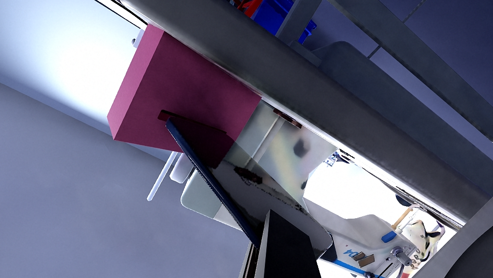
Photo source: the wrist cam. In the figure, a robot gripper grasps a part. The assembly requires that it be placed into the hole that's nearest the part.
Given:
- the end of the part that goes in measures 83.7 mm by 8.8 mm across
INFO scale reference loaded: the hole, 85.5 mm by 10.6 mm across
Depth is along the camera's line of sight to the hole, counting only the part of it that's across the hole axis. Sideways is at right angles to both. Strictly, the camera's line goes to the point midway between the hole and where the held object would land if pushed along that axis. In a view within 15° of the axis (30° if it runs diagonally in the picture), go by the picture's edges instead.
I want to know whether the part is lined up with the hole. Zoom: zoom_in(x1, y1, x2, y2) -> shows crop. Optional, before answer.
zoom_in(110, 40, 340, 270)
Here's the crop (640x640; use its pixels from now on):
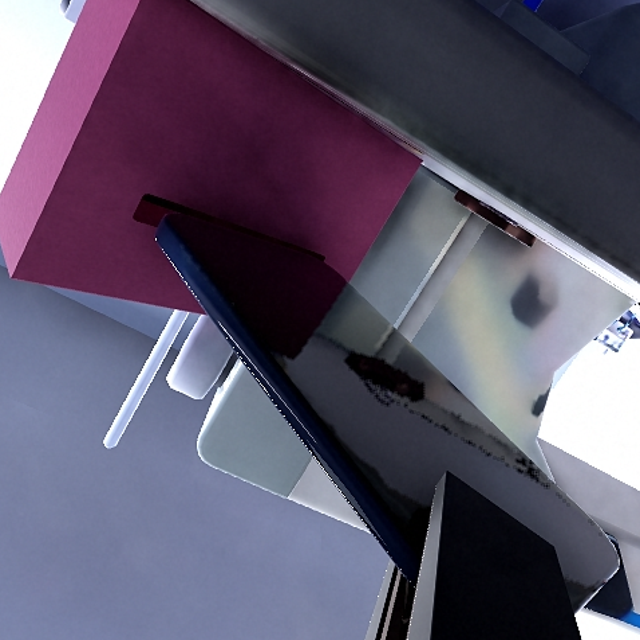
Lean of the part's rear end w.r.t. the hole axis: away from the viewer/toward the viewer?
away
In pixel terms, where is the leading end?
(247, 244)
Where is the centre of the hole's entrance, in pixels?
(243, 240)
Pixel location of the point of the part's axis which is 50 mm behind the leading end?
(317, 319)
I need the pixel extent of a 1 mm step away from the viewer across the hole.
2.1
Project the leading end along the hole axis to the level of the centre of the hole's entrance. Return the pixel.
(244, 240)
